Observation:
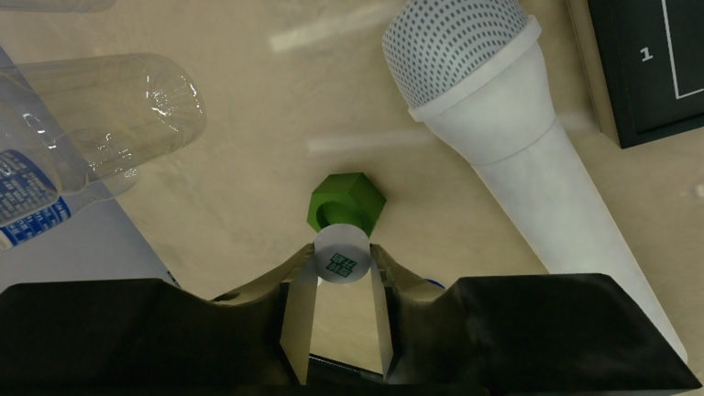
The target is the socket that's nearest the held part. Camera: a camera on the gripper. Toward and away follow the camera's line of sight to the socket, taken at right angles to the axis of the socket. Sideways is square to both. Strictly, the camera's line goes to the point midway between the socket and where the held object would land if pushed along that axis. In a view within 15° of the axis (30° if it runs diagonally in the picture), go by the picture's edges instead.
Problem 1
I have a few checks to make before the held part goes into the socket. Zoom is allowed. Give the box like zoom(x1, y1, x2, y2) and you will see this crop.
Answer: zoom(280, 150, 440, 310)
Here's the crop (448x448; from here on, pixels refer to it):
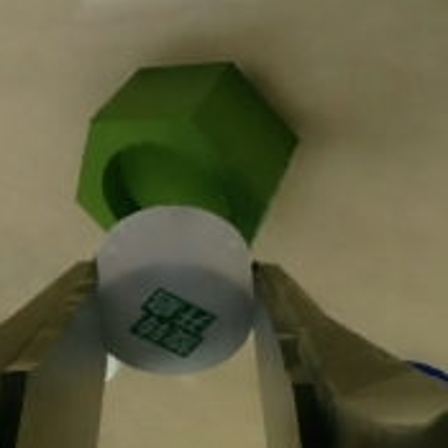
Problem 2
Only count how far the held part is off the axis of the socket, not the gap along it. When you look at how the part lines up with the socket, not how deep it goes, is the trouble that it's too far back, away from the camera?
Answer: No
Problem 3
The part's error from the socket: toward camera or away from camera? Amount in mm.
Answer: Toward camera, 8.1 mm.
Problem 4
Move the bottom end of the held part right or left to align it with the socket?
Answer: Left
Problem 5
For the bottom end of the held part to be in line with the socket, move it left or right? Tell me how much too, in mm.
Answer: 8.7 mm left
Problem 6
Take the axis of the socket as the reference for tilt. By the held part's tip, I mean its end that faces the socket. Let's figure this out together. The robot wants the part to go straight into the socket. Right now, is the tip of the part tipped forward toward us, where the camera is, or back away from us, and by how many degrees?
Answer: Back away from us, 11 degrees.
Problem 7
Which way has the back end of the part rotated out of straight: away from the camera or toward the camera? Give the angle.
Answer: Toward the camera, 11°
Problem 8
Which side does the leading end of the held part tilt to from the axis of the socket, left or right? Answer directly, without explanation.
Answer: Left
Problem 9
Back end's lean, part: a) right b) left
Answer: a
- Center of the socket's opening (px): (164, 202)
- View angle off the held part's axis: 43°
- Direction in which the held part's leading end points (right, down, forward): [-0.02, -0.55, 0.84]
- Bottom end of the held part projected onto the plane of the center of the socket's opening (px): (211, 201)
